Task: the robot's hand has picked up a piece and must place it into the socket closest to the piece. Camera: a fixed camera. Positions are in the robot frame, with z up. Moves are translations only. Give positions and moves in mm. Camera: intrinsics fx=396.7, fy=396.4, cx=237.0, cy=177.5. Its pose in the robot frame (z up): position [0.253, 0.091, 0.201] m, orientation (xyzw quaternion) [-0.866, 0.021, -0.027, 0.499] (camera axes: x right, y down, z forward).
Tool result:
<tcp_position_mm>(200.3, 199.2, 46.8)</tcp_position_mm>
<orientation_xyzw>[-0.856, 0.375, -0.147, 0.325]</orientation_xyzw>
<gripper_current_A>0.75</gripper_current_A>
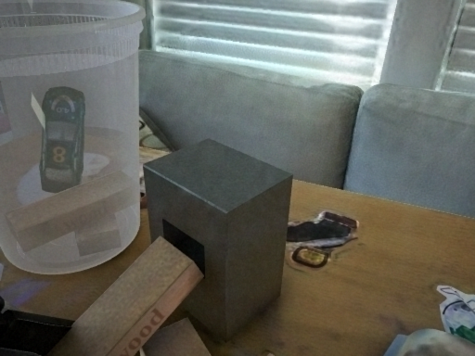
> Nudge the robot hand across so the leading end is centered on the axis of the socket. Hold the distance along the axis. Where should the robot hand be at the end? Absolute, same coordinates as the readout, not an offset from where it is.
(196.9, 202.8, 45.5)
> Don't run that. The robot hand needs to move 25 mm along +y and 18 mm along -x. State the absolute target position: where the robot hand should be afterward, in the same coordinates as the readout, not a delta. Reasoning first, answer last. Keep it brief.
Now at (200.3, 199.2, 46.8)
Move by (-18.0, 25.0, 0.0)
x: 200.3 - 18.0 = 182.3
y: 199.2 + 25.0 = 224.2
z: 46.8 + 0.0 = 46.8
=> (182.3, 224.2, 46.8)
